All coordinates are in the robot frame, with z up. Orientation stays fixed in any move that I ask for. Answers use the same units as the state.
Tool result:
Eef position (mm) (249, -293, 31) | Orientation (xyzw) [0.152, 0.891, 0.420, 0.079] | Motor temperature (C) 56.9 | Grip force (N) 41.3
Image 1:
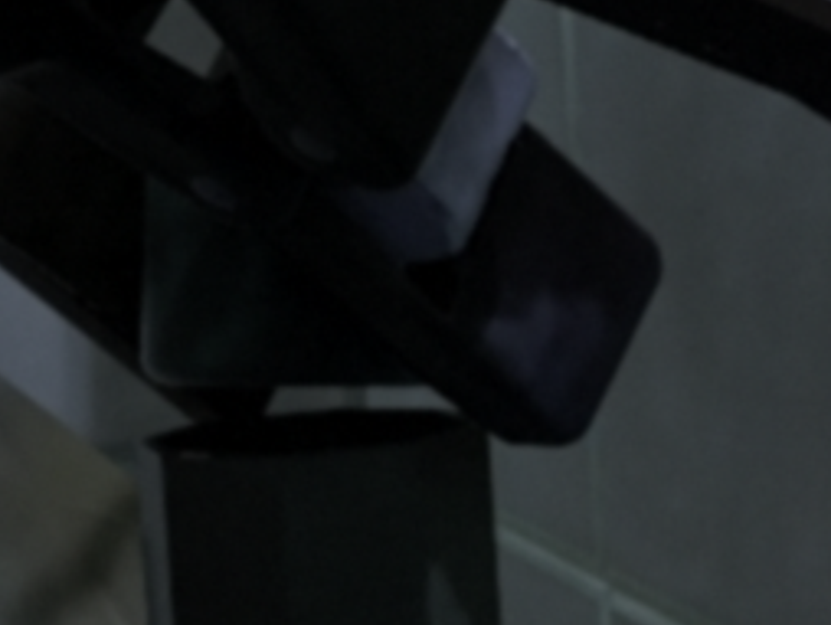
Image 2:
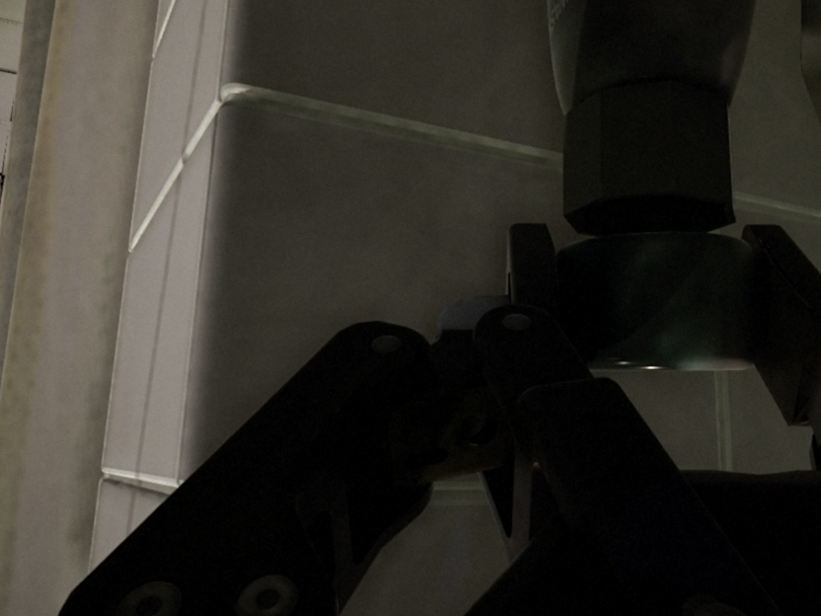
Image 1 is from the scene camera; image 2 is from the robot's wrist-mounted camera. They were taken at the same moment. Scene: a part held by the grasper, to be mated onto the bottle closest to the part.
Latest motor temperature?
56.9 C
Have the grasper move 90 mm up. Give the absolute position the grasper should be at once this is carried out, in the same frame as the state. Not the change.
(249, -293, 121)
